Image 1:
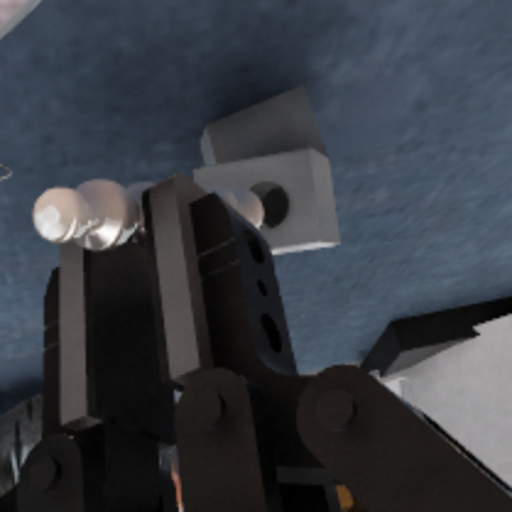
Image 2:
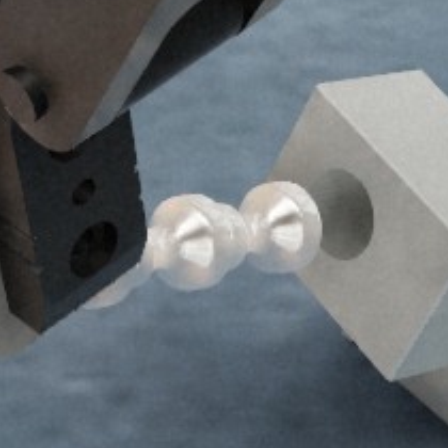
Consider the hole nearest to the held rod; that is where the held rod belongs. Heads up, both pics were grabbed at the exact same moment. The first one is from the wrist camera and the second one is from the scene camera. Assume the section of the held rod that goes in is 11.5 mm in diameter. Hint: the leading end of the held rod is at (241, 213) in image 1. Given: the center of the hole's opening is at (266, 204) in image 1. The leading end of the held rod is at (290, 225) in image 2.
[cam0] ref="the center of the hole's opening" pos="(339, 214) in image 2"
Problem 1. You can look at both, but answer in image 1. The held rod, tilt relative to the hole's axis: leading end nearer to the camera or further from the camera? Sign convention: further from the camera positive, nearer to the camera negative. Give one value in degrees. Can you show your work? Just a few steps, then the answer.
If it were straight, the held rod would be seen about 20° from end-on
It's seen about 20° from end-on
Its back end leans 20 - 20 = 0°
=> 0
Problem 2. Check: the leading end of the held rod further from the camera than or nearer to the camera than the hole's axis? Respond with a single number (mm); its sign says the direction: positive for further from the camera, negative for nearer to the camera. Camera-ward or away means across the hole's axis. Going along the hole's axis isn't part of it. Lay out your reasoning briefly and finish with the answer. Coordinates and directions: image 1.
Image 1: leading end at (241, 213), hole at (266, 204)
Image 2: leading end at (290, 225), hole at (339, 214)
Let g be the gap along the axis, d the offset away from image 1's camera, and s the offset downward in image 1
s ≈ 3.3 mm
In image 1 it looks 5.1 mm out along the axis: 0.31 g + 0.95 d - 0.02 s = 5.1
In image 2 it looks 6.4 mm out along the axis: 0.71 g - 0.23 d - 0.67 s = 6.4
Solving: g = 12.6 mm, d = 1.3 mm
=> 1.3
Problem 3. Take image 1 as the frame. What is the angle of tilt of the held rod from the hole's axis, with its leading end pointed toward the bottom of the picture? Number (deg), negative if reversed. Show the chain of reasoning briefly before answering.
Leading end at (241, 213)
50 mm back along its center line: (145, 214)
If it were straight, that would be at (151, 194)
The difference has a component of 20.5 px toward the bottom of the picture
At about 5.5 px/mm, that's 20.5 / 5.5 = 3.7 mm
Its back end leans asin(3.7 / 50) = 4° that way, so its leading end points toward the top of the picture
=> -4
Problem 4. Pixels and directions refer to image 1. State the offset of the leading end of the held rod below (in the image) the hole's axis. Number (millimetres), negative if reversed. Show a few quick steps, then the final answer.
Leading end at (241, 213), hole at (266, 204)
Gap along the axis ≈ 12.6 mm
Pushed straight in, it lands at (258, 216)
Its miss has a component of 13.0 px toward the bottom of the picture
Scale that way ≈ 3.93 px/mm
Offset = 13.0 / 3.93 = 3.3 mm
=> 3.3
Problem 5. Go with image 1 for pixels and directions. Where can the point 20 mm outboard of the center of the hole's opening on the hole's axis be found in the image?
(239, 198)
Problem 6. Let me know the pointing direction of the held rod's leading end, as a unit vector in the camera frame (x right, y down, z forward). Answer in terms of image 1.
[0.30, 0.04, 0.95]
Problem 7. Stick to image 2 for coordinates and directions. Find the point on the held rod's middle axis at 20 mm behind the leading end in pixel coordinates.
(180, 244)
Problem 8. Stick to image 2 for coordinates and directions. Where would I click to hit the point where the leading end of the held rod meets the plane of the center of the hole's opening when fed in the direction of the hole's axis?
(359, 212)
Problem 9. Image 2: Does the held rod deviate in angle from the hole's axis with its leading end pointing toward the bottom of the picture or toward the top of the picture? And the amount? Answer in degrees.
Down, 1°
